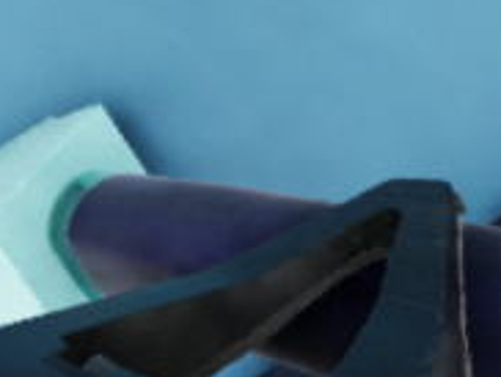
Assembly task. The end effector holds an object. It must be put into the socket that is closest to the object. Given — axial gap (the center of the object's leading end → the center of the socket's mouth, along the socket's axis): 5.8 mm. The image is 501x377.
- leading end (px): (117, 234)
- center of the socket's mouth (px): (103, 237)
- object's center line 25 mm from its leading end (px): (177, 249)
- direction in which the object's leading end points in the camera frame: [-0.59, 0.01, 0.81]
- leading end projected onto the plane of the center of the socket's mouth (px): (102, 237)
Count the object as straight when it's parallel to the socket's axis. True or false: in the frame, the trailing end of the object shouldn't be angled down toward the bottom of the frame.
True
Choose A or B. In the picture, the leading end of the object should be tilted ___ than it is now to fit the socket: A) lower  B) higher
A
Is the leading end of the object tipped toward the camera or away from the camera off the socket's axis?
away
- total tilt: 17°
